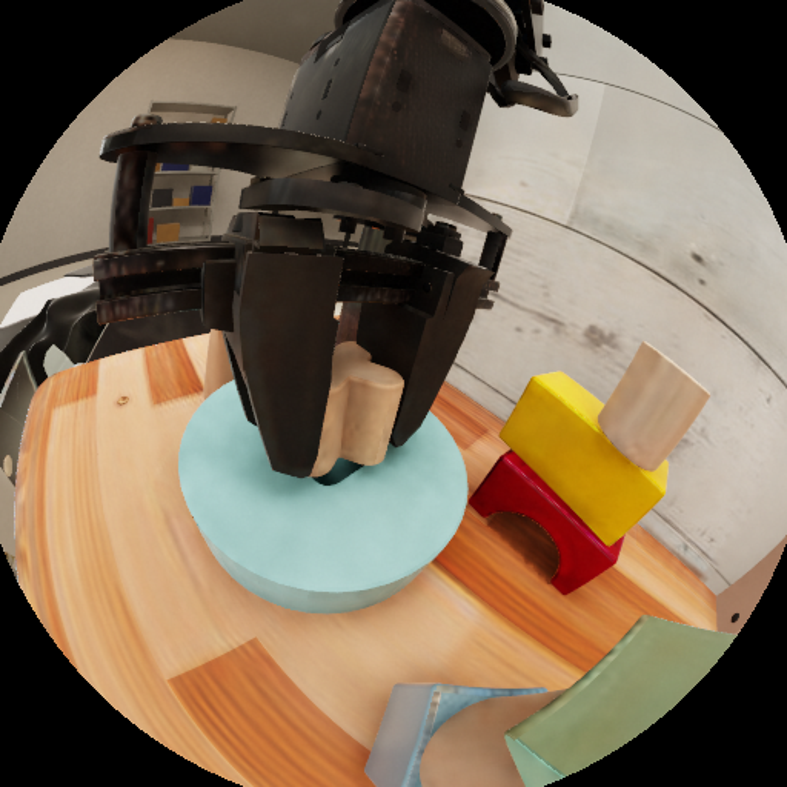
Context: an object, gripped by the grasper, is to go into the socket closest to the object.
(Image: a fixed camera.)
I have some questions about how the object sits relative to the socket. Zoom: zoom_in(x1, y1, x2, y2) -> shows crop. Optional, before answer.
zoom_in(210, 320, 450, 560)
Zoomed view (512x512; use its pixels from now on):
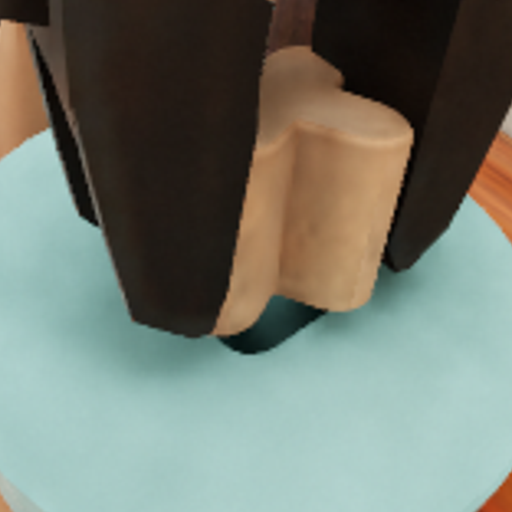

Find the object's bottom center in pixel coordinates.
(254, 255)

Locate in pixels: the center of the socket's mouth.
(252, 259)

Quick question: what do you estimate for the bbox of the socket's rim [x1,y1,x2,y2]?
[123, 178, 379, 367]

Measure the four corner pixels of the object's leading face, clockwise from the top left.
(142, 209), (303, 190), (382, 303), (189, 344)

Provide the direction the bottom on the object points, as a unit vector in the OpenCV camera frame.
[-0.21, 0.85, 0.49]

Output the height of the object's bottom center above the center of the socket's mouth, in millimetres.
4 mm

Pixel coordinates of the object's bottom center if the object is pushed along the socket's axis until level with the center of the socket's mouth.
(251, 273)

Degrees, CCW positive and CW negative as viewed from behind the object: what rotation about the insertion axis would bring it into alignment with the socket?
23°

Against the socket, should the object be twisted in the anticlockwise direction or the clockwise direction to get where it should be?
anticlockwise

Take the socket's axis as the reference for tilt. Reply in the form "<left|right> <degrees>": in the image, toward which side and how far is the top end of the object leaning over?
left 3

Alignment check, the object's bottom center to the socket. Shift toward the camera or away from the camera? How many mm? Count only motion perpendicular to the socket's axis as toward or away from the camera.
away, 3 mm

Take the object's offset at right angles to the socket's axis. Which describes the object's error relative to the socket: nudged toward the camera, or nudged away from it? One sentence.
It's nudged toward the camera.

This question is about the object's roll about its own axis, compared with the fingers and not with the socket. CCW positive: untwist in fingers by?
+10°

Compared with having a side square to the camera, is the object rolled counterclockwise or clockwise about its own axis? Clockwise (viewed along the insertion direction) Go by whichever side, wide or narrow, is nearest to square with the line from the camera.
counterclockwise
